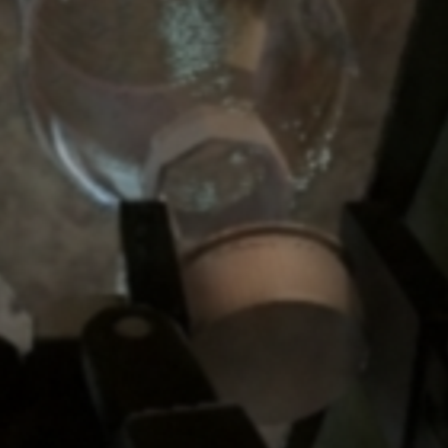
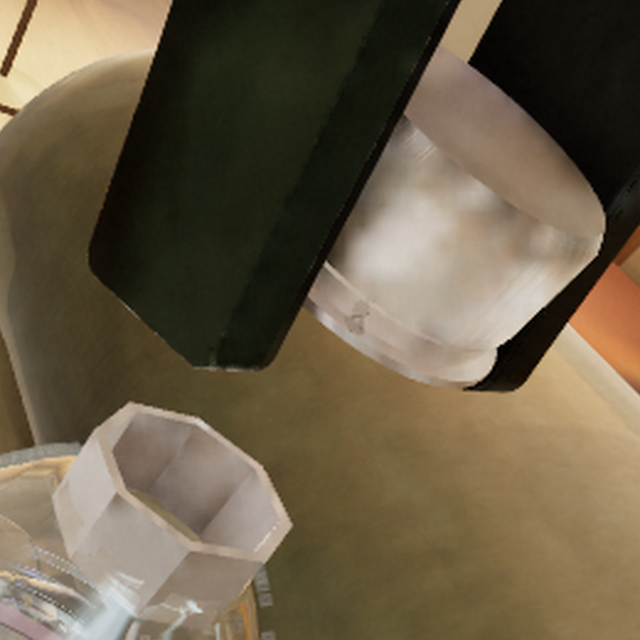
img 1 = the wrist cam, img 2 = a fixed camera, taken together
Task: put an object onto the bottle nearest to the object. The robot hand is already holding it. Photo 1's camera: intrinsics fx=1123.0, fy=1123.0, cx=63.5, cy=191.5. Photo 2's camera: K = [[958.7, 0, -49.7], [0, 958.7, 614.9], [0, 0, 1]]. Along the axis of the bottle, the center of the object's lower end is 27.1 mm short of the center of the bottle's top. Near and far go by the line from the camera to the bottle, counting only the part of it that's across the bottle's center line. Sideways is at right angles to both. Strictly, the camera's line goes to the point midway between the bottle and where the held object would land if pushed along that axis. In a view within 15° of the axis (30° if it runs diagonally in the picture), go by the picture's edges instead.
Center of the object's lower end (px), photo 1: [254, 296]
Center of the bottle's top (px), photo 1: [220, 199]
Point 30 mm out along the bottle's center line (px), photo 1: [255, 311]
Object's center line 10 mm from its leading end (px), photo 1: [269, 347]
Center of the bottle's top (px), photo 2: [194, 478]
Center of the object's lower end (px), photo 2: [357, 264]
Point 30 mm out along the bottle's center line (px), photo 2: [378, 237]
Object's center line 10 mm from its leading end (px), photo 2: [446, 170]
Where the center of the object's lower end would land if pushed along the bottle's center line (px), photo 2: [196, 476]
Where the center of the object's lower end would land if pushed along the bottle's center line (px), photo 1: [223, 196]
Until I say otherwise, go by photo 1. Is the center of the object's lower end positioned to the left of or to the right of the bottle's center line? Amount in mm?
Right, 1 mm
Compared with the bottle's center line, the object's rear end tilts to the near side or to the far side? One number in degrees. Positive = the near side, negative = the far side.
-7
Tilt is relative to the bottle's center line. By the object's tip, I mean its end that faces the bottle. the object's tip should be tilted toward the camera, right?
no
